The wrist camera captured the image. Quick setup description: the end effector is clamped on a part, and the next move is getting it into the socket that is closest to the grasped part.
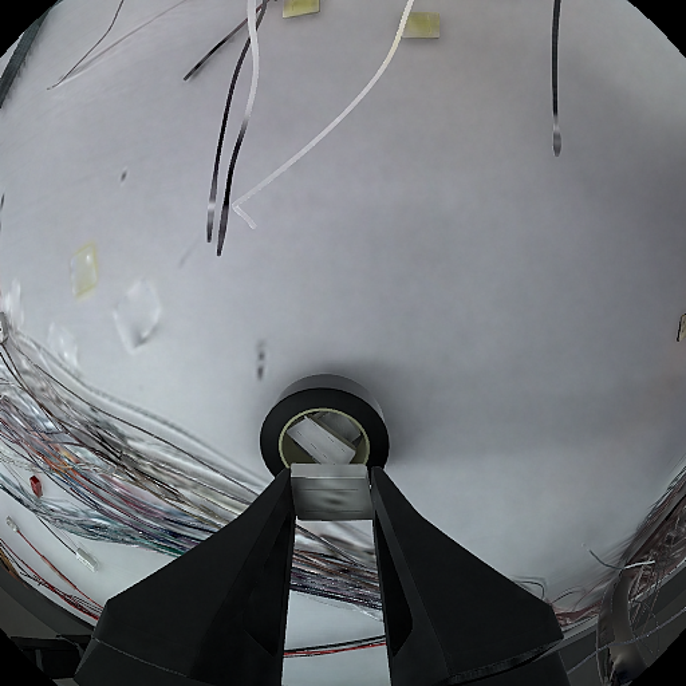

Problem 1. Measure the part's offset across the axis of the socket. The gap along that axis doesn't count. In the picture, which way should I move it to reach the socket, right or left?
left
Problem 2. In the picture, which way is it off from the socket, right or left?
right
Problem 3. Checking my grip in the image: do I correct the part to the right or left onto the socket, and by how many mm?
Left, 5 mm
